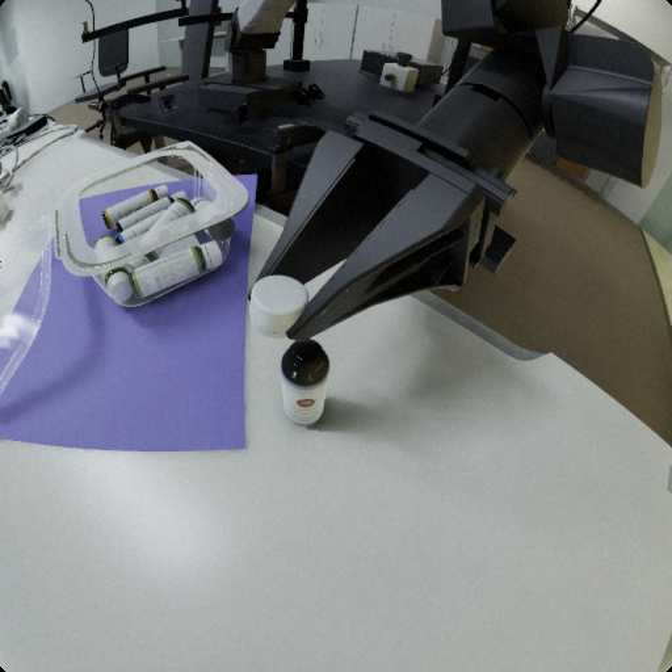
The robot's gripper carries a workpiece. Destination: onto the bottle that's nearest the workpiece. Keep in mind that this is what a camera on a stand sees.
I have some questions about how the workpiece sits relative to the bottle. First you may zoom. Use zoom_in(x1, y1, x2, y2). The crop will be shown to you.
zoom_in(200, 270, 340, 410)
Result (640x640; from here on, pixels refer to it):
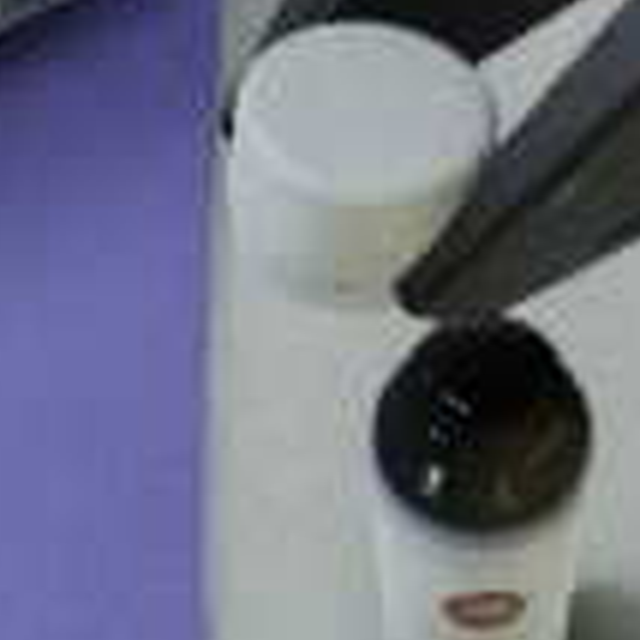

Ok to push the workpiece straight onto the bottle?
No. Tilt the workpiece's top 8° left and 7° towards the camera, pivoting on its lower end. Shift the workpiece 12.0 mm right and 1.6 mm towards the camera. Then guide it straight on.

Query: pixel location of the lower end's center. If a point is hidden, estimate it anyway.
[351, 220]

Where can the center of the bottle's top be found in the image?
[485, 380]

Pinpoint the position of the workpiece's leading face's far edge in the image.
[353, 135]

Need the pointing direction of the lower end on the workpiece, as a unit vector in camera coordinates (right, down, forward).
[-0.23, 0.65, 0.72]

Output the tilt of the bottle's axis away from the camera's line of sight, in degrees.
31°

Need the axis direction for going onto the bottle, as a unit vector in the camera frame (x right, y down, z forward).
[-0.10, 0.56, 0.82]

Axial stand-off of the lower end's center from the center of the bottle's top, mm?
23.8 mm

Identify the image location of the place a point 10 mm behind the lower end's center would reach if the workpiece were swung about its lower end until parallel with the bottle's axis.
[346, 143]

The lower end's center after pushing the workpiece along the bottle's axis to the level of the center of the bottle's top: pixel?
[363, 368]
